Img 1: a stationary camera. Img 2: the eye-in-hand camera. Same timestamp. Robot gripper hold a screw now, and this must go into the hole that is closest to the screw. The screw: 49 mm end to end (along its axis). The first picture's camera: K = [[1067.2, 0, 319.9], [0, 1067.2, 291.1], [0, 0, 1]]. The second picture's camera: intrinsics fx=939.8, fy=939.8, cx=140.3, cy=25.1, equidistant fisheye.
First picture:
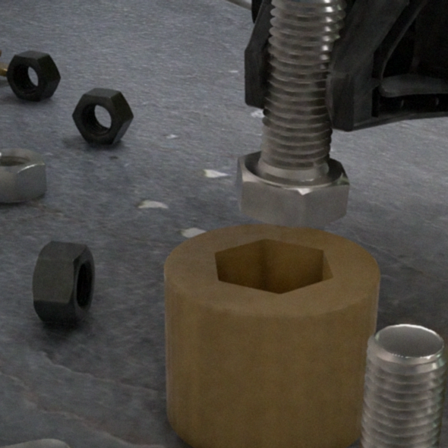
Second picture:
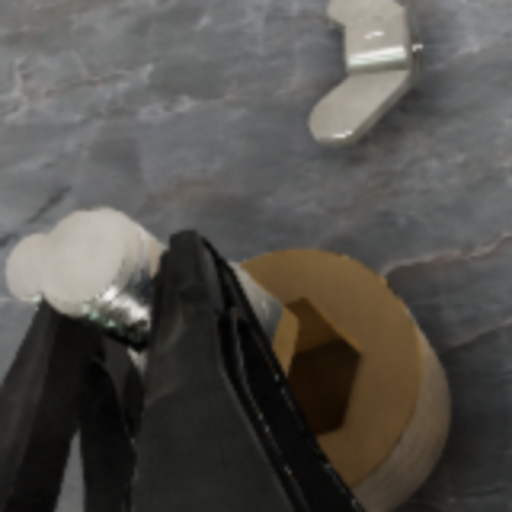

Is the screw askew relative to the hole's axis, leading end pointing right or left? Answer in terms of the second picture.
right
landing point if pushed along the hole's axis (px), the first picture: (287,271)
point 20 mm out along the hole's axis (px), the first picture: (275,186)
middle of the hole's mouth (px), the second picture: (284,374)
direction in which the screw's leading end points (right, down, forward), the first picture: [-0.10, 0.88, 0.47]
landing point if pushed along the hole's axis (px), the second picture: (259,372)

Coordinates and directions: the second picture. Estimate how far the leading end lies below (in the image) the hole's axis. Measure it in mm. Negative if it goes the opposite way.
-1.2

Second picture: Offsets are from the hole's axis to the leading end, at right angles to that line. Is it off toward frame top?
Yes
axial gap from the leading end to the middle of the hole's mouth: 16.6 mm
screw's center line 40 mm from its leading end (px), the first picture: (306,35)

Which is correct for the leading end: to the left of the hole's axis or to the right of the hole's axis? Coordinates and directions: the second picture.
left
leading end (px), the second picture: (229,349)
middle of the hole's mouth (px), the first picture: (272,264)
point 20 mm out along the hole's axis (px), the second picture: (250,347)
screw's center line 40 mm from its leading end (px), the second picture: (115,277)
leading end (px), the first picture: (289,207)
